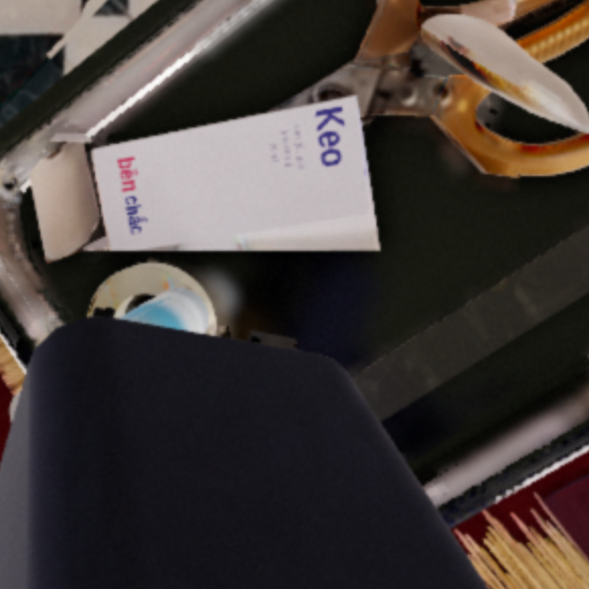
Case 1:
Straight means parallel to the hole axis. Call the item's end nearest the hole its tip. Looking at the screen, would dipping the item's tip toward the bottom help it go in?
Yes

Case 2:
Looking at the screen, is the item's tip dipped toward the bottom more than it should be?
No

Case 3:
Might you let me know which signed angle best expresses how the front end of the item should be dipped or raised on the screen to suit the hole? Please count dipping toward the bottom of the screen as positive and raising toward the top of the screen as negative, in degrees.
+10°

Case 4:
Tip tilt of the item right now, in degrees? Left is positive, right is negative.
-15°

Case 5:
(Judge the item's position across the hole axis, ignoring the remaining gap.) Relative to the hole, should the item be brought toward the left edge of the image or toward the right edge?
It should be brought toward the left edge.

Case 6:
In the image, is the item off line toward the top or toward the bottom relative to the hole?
Toward the top
